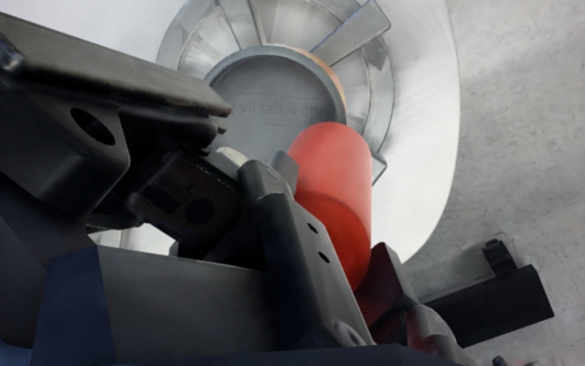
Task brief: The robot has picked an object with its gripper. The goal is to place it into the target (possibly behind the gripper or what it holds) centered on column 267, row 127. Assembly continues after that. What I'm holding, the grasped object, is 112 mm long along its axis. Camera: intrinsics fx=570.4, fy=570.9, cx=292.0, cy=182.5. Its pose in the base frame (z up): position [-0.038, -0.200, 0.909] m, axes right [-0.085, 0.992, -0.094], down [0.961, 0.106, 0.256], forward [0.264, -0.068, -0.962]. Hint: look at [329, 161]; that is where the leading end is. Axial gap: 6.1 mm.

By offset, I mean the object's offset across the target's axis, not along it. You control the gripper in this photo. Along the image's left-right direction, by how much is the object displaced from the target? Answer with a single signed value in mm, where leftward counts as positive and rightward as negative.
-26.5 mm

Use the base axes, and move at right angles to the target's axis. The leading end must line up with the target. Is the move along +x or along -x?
-x

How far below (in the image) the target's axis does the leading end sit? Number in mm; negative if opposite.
13.0

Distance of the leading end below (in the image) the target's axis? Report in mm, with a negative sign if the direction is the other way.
13.0

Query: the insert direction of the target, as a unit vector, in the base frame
[0.00, 0.00, -1.00]

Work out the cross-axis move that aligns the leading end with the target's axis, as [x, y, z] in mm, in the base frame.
[-10.7, -27.5, 0.0]

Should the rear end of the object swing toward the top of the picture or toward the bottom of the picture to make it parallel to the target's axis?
Up

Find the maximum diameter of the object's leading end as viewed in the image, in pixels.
83

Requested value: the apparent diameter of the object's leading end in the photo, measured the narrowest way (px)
79

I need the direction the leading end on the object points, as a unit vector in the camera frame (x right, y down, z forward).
[0.14, -0.32, 0.94]

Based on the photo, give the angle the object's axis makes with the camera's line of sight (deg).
17

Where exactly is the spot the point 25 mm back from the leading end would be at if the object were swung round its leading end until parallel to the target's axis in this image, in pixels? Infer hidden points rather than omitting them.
[327, 177]
